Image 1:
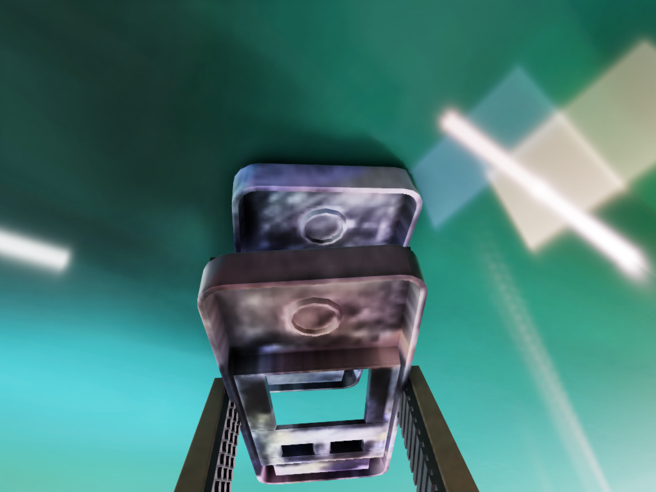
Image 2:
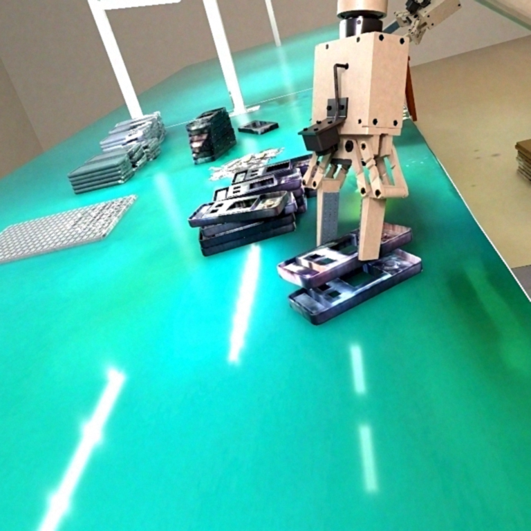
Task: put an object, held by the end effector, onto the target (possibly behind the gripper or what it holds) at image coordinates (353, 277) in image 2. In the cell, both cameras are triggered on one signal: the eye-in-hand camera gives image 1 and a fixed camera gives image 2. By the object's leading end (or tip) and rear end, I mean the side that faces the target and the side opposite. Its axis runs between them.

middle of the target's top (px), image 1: [313, 319]
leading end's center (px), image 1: [318, 379]
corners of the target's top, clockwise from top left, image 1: [229, 185], [430, 189], [357, 389], [243, 395]
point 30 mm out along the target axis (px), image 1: [320, 394]
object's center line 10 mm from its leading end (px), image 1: [319, 406]
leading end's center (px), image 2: [346, 258]
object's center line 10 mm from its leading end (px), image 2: [345, 248]
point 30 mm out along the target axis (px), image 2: [347, 251]
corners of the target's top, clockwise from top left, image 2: [284, 295], [389, 244], [424, 259], [312, 317]
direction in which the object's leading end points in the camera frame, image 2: [0.22, 0.91, 0.36]
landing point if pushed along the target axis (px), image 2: [351, 278]
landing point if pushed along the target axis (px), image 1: [312, 323]
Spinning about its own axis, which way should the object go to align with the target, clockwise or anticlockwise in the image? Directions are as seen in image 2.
It should go clockwise.
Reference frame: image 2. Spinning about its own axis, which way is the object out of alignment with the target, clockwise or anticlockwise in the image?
It's out anticlockwise.
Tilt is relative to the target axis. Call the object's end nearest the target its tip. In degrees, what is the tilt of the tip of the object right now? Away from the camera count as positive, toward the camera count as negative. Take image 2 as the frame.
-4°
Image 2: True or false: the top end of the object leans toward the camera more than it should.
False
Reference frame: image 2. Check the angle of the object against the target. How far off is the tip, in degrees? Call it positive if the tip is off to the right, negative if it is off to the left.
-2°
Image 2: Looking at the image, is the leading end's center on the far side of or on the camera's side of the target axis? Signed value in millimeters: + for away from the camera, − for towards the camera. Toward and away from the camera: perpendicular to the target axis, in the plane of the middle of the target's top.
-1.4
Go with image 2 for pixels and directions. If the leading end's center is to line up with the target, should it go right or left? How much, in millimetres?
2.4 mm right
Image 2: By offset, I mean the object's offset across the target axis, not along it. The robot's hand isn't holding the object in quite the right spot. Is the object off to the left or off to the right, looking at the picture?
It's off to the left.
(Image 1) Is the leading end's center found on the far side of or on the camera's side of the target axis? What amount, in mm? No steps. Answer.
2.7 mm to the far side
